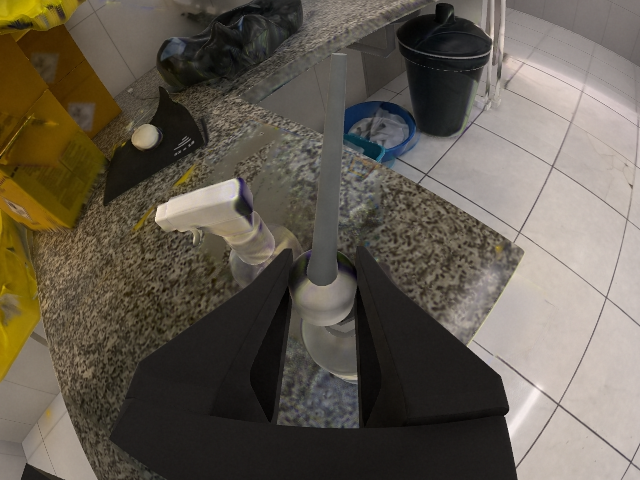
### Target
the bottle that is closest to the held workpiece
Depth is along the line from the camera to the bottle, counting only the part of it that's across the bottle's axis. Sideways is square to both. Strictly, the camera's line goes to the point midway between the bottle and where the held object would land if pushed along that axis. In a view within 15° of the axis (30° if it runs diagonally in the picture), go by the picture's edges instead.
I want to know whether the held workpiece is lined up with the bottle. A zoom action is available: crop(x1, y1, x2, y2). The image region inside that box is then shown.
crop(210, 210, 420, 420)
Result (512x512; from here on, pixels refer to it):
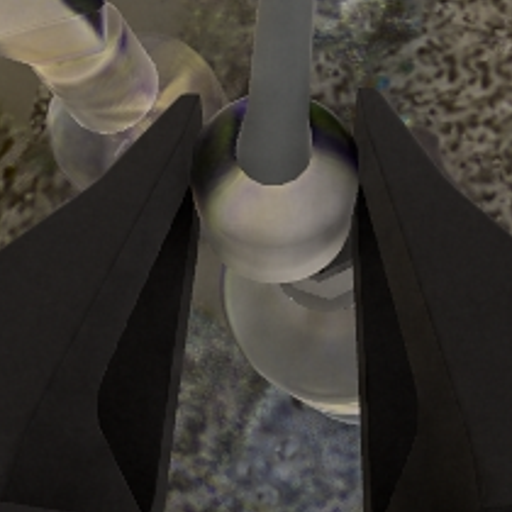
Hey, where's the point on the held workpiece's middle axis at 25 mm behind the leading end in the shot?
(273, 145)
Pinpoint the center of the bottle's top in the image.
(317, 229)
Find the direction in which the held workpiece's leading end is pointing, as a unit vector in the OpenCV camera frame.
[0.02, 0.53, 0.85]
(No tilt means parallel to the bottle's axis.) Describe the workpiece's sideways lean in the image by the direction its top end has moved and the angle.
Right, 10°
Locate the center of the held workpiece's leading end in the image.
(276, 211)
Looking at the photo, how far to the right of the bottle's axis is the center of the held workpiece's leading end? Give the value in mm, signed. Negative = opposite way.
-5
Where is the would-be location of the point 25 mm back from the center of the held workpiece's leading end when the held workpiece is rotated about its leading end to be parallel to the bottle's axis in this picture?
(242, 149)
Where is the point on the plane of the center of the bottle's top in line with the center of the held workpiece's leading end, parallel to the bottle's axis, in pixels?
(293, 241)
